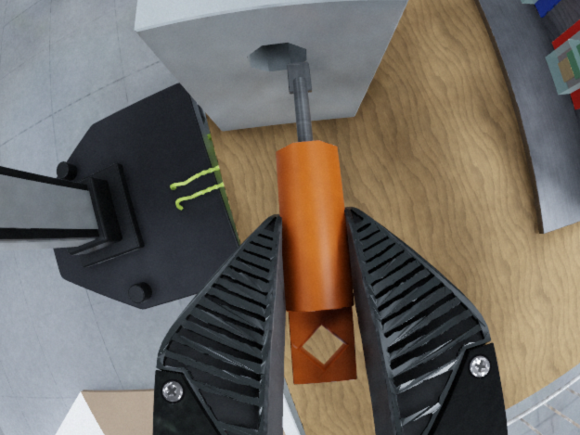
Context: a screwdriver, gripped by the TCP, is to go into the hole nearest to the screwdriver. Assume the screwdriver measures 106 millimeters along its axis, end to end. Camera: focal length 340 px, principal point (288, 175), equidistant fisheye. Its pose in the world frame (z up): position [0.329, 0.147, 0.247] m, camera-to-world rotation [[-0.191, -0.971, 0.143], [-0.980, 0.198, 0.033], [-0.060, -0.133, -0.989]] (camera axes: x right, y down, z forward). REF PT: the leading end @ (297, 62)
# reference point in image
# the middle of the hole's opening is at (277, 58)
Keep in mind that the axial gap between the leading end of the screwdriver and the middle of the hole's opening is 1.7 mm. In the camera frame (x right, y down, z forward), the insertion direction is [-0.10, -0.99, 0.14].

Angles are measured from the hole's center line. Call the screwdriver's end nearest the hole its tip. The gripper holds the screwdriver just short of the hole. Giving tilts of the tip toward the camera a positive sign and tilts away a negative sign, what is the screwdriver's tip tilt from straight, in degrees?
-11°
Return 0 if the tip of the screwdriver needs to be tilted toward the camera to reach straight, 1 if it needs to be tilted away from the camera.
0
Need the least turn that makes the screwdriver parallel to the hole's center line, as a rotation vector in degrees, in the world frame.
[-1, -11, 1]
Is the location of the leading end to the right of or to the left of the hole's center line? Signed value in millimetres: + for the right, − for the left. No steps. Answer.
7
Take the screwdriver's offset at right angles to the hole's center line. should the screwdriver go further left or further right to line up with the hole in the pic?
further left
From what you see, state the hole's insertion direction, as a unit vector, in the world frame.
[1.00, -0.09, 0.00]
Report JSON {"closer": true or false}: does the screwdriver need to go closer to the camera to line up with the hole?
{"closer": true}
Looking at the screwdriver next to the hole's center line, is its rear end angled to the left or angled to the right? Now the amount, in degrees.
Left, 1 degree
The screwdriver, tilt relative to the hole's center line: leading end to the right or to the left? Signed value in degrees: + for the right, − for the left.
1
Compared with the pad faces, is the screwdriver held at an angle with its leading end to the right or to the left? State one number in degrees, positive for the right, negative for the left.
0
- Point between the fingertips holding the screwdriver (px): (312, 217)
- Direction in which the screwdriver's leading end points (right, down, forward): [-0.07, -0.94, 0.32]
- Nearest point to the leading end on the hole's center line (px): (278, 62)
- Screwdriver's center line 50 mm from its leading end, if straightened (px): (313, 199)
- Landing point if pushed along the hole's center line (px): (297, 58)
